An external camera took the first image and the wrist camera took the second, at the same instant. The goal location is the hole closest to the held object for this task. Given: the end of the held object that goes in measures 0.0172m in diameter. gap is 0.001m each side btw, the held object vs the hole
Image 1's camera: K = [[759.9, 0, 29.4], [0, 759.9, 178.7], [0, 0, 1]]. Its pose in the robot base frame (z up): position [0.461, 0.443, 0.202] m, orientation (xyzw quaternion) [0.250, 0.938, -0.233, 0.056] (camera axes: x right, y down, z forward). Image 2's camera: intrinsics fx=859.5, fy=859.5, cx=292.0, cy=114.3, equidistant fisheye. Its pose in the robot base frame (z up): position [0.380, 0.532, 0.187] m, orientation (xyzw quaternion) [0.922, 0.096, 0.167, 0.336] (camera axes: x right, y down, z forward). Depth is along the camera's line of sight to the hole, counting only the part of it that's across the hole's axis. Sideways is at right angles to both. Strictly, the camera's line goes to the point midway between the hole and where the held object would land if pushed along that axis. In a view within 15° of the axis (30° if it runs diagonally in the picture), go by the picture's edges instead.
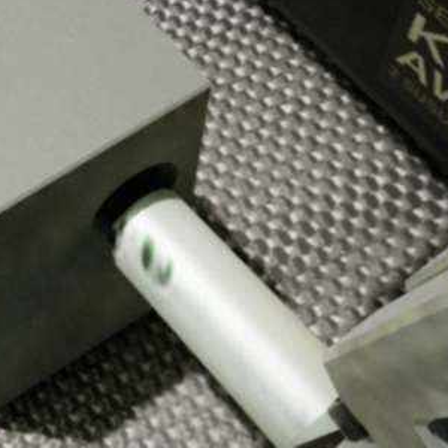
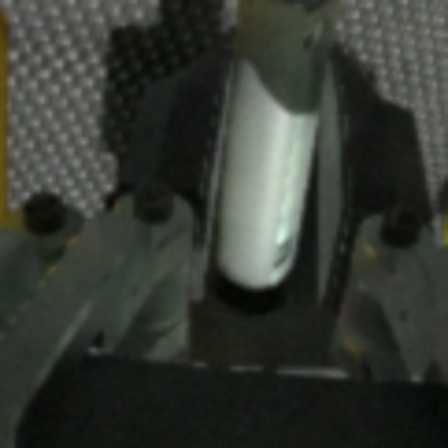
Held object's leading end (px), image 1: (136, 219)
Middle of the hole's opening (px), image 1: (135, 199)
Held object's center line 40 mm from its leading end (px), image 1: (295, 390)
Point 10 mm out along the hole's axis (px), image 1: (168, 240)
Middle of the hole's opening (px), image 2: (251, 280)
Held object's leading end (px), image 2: (254, 259)
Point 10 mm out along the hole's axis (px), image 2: (259, 251)
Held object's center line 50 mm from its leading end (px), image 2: (277, 82)
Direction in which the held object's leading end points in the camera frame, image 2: [-0.12, 0.78, 0.62]
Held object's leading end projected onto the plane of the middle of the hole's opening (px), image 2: (253, 264)
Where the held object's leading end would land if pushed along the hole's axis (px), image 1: (131, 213)
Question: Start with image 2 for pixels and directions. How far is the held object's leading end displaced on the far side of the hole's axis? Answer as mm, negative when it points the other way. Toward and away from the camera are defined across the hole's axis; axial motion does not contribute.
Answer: 5
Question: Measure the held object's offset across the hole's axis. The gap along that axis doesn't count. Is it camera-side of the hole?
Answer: No.
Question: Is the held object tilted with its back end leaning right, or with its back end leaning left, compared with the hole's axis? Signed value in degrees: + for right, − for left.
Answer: -5
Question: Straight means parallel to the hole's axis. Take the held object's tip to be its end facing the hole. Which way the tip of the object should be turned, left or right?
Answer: It should be turned to the left.
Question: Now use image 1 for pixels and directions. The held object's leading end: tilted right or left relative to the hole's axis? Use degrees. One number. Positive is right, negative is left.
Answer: -5
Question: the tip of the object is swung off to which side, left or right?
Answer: left
